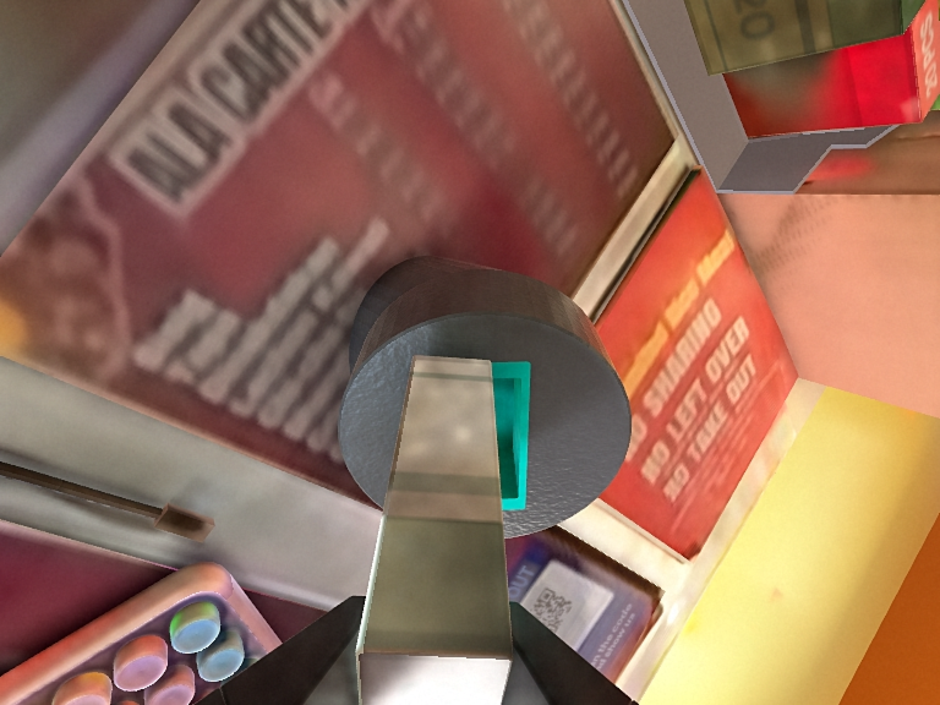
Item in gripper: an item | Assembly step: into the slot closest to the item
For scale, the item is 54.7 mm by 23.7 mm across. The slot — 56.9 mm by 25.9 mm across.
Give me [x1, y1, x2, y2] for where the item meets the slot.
[100, 145, 660, 705]
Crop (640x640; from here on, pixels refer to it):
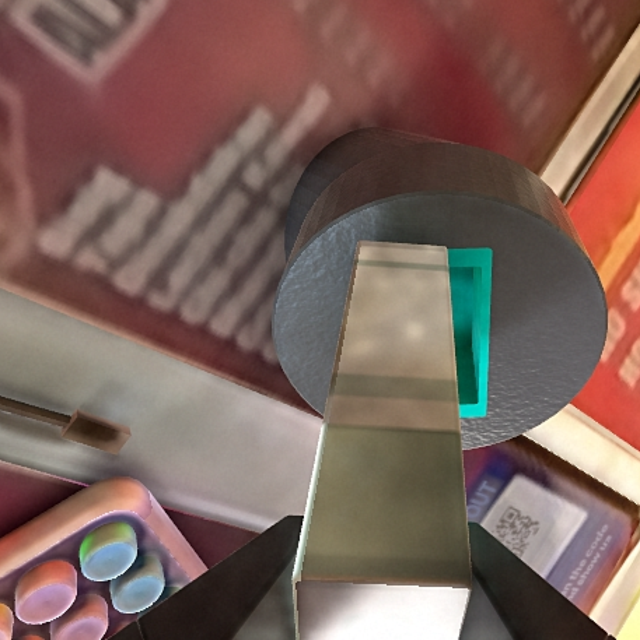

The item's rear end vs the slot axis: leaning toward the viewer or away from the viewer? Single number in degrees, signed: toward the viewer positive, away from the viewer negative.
0

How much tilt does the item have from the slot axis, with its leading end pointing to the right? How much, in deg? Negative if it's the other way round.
0

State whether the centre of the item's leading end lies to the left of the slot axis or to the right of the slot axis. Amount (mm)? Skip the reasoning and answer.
Left, 13.0 mm

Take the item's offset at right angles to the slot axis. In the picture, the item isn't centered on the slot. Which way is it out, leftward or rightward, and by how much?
Leftward, 13.0 mm

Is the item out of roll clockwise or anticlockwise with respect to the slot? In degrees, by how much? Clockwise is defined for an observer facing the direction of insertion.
Clockwise, 7 degrees

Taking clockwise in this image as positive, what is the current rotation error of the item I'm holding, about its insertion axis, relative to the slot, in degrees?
+7°

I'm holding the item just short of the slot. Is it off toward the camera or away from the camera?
It's off toward the camera.

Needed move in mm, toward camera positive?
-16.0 mm

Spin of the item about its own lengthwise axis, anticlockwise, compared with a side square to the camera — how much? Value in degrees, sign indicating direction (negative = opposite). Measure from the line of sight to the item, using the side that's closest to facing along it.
-1
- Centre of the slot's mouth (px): (439, 341)
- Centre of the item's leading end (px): (396, 323)
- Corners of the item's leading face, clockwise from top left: (357, 239), (447, 245), (429, 394), (353, 389)
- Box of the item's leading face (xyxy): [353, 239, 447, 394]
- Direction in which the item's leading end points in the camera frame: [0.00, -0.51, 0.86]
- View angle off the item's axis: 40 degrees
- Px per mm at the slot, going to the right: 3.1
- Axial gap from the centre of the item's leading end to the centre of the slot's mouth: 10.9 mm
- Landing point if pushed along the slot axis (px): (398, 301)
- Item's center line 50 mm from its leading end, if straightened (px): (386, 476)
